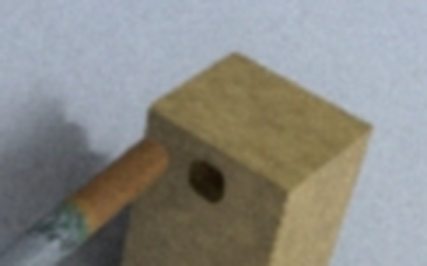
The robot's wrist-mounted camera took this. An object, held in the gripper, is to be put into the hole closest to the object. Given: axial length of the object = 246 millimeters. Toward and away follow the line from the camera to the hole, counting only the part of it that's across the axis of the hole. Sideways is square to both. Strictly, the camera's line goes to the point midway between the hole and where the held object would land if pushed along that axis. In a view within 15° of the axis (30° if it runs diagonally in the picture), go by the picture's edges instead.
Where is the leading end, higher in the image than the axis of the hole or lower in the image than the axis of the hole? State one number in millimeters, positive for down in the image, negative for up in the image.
-9.3
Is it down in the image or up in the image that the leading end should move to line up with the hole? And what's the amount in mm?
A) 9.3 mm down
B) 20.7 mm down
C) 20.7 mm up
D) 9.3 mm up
A
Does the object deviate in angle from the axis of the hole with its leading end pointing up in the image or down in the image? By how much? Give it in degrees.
up, 4°
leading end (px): (154, 154)
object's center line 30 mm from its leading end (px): (46, 242)
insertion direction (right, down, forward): [0.70, -0.43, 0.57]
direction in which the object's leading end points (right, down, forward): [0.66, -0.49, 0.57]
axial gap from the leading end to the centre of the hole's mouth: 6.7 mm
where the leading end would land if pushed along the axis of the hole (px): (177, 138)
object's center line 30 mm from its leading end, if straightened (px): (38, 231)
